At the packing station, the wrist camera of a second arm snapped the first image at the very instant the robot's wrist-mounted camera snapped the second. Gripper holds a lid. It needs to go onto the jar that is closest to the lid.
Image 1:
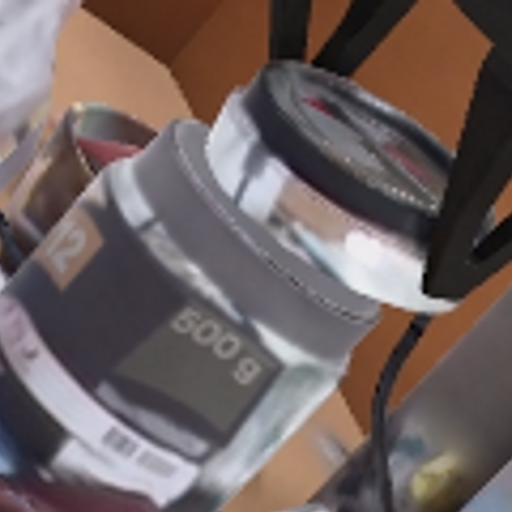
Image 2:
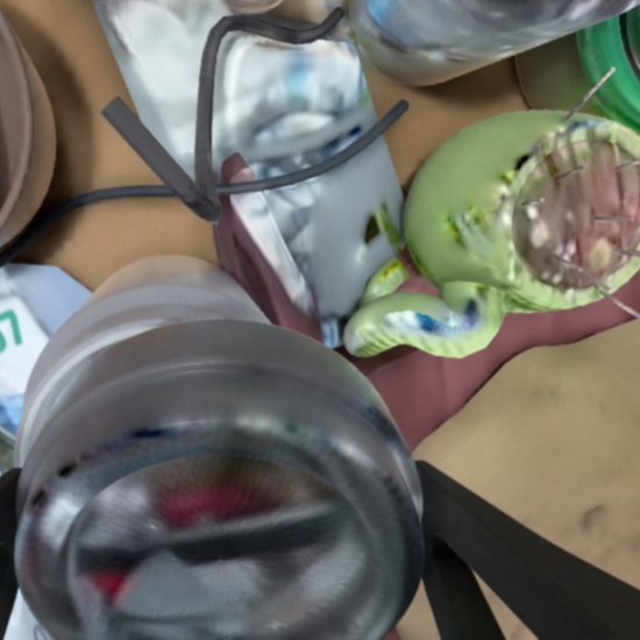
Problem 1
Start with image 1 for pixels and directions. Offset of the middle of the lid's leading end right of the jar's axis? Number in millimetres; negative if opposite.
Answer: +12.4
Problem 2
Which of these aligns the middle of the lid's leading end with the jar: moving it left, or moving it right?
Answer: Left
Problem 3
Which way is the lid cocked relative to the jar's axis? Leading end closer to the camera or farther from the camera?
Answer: Farther
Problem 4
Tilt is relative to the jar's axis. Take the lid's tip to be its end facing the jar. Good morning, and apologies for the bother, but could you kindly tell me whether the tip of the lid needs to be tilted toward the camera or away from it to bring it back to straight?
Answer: Toward
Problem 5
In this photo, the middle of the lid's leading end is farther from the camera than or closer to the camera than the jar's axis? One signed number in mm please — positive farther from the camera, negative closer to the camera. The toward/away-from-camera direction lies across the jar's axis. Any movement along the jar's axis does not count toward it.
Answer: -5.3
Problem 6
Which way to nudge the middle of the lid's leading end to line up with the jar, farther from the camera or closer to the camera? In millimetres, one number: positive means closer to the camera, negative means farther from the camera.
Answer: -5.3
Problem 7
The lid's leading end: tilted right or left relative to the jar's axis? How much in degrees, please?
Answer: 12 degrees right
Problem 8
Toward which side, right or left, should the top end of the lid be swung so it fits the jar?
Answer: right
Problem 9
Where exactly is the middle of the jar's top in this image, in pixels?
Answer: [281, 220]
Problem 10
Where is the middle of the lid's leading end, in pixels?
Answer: [339, 222]
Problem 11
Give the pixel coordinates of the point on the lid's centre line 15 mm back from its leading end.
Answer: [362, 180]
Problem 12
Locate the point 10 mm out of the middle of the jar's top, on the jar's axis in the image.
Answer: [302, 196]
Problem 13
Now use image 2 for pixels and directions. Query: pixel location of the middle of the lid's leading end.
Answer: [219, 474]
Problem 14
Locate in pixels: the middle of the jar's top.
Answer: [168, 464]
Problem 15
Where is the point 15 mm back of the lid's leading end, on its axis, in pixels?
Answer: [220, 526]
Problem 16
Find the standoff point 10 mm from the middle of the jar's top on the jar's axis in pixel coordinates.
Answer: [167, 485]
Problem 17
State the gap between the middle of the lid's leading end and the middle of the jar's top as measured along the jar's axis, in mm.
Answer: 13.4
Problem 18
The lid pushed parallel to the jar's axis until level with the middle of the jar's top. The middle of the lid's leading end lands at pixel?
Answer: [215, 446]
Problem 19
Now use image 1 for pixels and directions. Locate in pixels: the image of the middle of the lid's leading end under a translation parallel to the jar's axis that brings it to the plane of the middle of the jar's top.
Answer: [309, 254]
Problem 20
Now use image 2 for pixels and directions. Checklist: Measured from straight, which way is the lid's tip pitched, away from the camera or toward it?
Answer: The tip is pitched 12° toward the camera.
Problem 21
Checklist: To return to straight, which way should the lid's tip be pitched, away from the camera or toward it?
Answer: The tip should be pitched 12° away from the camera.
